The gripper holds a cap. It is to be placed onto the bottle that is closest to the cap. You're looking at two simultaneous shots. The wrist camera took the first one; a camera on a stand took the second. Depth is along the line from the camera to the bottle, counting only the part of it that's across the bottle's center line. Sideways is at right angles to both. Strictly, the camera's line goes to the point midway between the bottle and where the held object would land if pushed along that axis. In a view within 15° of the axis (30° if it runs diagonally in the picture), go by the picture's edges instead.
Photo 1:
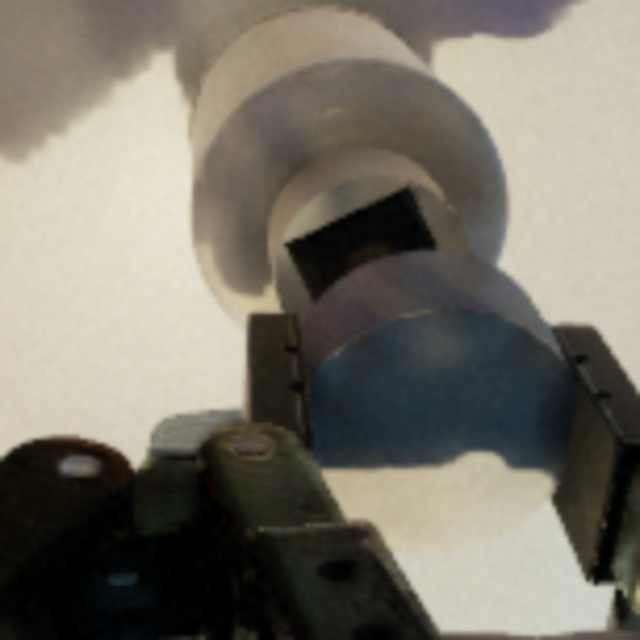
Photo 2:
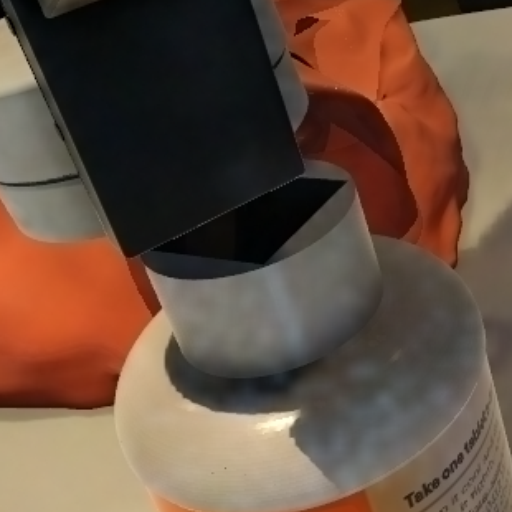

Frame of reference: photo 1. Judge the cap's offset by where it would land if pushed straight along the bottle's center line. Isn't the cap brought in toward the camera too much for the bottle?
No

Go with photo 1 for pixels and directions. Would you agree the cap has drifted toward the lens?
No

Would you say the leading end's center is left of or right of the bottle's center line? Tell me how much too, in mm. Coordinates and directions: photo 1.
right, 1 mm

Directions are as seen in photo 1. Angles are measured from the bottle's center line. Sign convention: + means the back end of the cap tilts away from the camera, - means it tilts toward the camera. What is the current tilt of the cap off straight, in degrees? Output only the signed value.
+3.2
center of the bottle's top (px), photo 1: (374, 272)
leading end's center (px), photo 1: (420, 368)
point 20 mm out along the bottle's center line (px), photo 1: (395, 324)
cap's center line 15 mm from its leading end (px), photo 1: (434, 425)
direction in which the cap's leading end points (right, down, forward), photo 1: [0.04, -0.38, 0.92]
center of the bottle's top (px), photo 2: (247, 214)
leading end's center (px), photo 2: (163, 151)
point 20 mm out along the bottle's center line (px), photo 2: (201, 85)
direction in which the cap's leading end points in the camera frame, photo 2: [0.29, 0.82, 0.50]
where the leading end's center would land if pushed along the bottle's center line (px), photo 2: (205, 256)
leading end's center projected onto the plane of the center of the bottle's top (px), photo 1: (402, 324)
